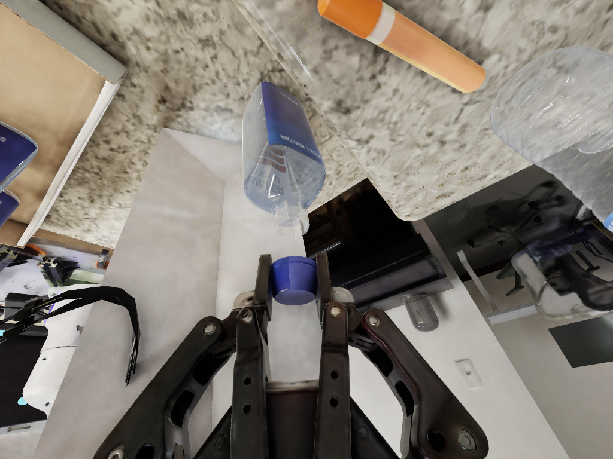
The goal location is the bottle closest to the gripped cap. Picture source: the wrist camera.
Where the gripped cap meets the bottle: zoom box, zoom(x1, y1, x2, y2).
zoom(220, 180, 360, 320)
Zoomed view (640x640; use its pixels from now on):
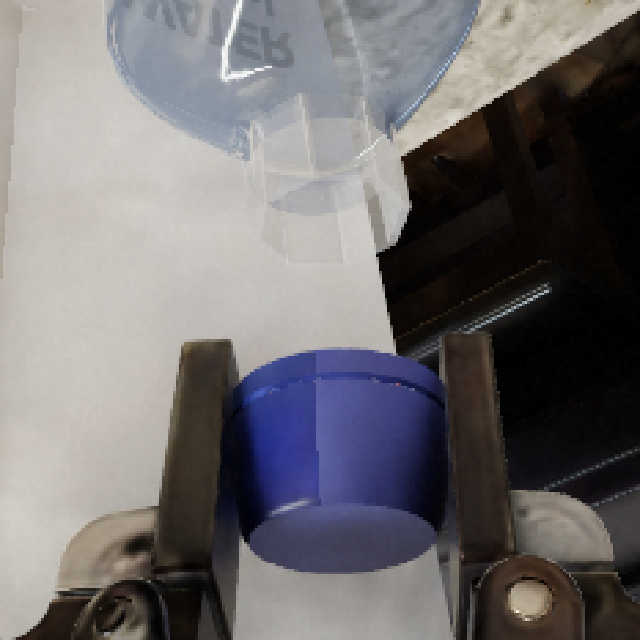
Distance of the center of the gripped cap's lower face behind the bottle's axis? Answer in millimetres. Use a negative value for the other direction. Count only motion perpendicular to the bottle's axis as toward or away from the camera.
+4.0
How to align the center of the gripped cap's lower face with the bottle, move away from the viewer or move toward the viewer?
toward
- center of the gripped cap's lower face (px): (340, 398)
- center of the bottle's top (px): (330, 224)
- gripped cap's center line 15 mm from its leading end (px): (341, 495)
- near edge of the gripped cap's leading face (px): (331, 342)
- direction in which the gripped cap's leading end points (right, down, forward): [-0.05, -0.79, 0.61]
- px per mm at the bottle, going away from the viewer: 3.7
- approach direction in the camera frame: [-0.16, -0.79, 0.59]
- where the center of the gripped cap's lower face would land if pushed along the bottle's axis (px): (318, 240)
